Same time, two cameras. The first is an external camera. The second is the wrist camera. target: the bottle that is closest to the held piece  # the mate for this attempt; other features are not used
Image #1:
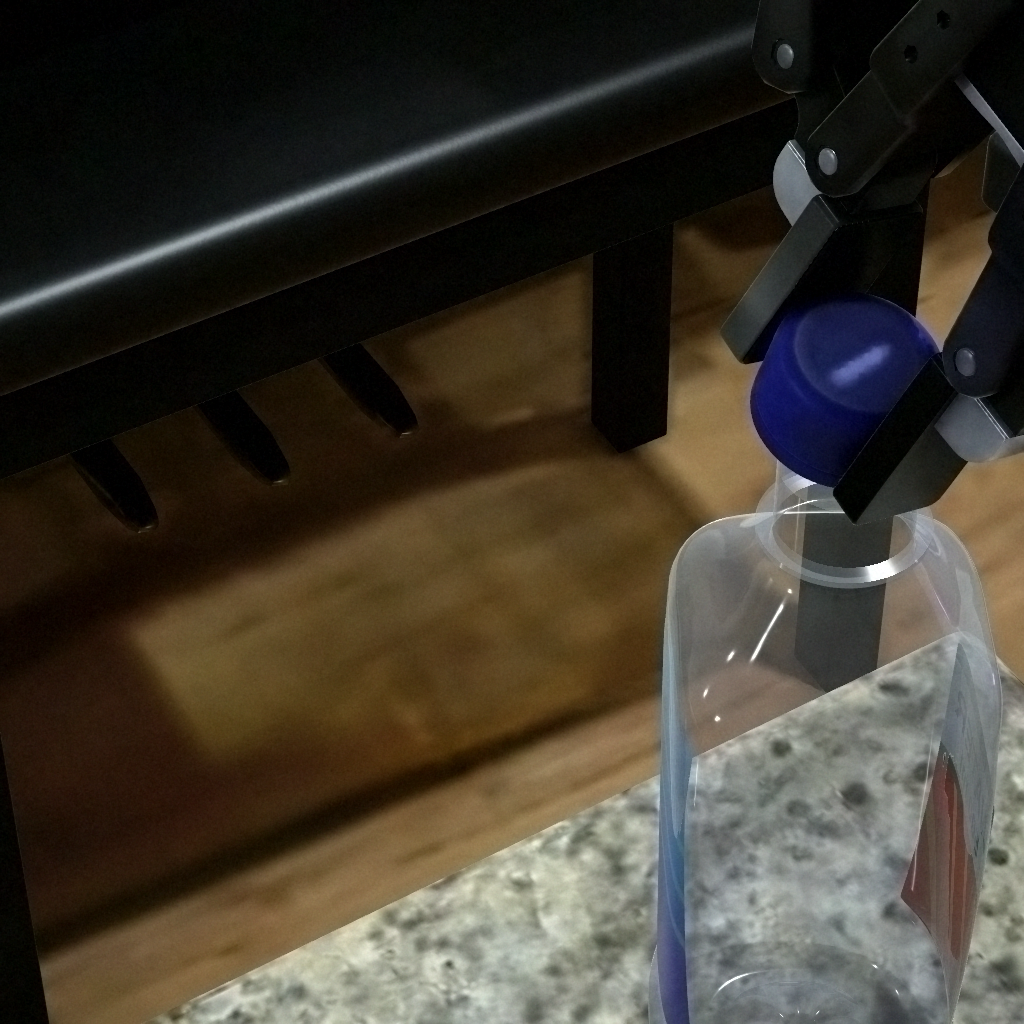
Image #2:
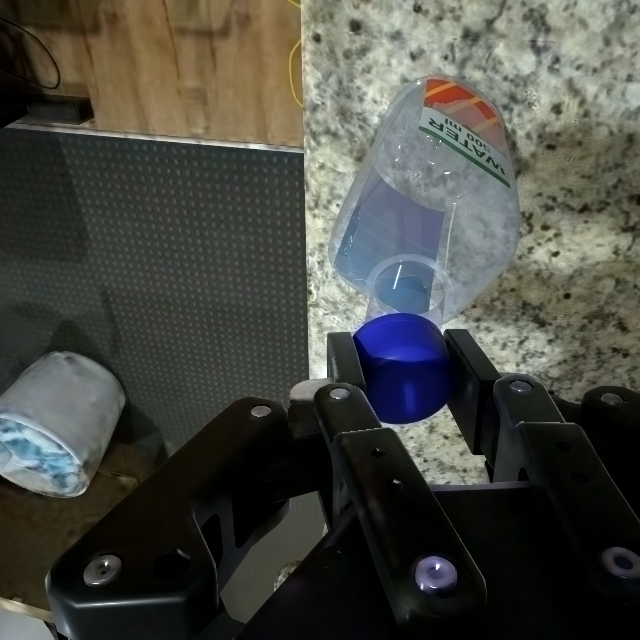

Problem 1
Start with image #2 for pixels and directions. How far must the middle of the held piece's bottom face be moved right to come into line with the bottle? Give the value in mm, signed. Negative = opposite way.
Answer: 0.5
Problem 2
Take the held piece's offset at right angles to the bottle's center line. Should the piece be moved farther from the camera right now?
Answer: No
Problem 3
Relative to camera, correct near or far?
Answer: Near
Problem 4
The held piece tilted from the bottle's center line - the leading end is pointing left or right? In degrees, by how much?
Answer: left, 15°
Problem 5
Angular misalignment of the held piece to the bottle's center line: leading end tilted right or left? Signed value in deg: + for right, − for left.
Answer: -15
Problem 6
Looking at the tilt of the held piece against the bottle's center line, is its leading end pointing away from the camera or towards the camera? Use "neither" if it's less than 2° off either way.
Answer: away
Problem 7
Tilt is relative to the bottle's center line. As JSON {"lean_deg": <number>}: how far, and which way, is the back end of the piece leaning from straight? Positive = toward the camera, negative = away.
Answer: {"lean_deg": 4}
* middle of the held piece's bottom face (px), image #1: (836, 416)
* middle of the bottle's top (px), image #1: (849, 462)
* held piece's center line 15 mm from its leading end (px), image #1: (859, 366)
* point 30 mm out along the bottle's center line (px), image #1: (861, 335)
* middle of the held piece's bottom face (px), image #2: (395, 351)
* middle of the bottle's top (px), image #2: (402, 319)
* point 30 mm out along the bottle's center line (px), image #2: (391, 385)
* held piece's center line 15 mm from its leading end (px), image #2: (403, 384)
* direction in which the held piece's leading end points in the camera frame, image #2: [-0.04, -0.59, 0.80]
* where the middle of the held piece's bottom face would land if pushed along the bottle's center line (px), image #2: (399, 327)
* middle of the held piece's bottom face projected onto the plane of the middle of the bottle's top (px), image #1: (831, 467)
